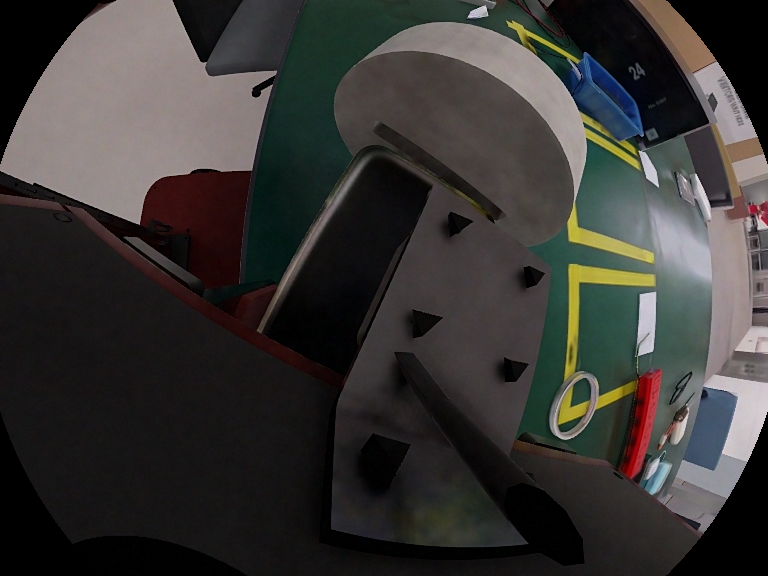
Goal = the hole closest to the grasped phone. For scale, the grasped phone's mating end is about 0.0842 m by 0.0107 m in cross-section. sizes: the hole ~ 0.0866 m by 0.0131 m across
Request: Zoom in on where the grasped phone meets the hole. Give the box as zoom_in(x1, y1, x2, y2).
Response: zoom_in(230, 60, 580, 410)
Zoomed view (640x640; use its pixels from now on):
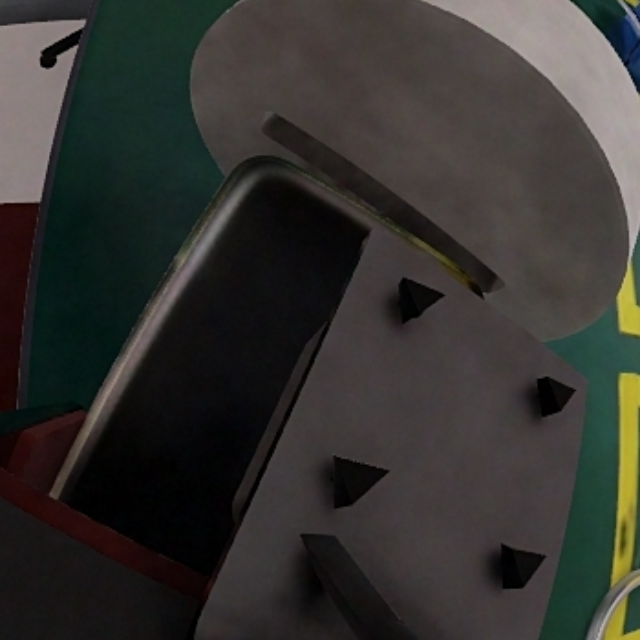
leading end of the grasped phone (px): [376, 219]
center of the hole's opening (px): [386, 202]
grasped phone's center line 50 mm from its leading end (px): [301, 367]
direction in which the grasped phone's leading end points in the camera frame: [0.45, -0.89, 0.13]
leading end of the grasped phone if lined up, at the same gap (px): [377, 215]
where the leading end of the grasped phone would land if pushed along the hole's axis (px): [385, 206]
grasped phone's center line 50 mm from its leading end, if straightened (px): [285, 358]

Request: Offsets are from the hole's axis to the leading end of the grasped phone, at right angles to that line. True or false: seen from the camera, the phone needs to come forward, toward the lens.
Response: True

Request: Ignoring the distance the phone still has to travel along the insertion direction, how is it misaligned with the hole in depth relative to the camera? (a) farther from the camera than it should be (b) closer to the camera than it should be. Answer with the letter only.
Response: a
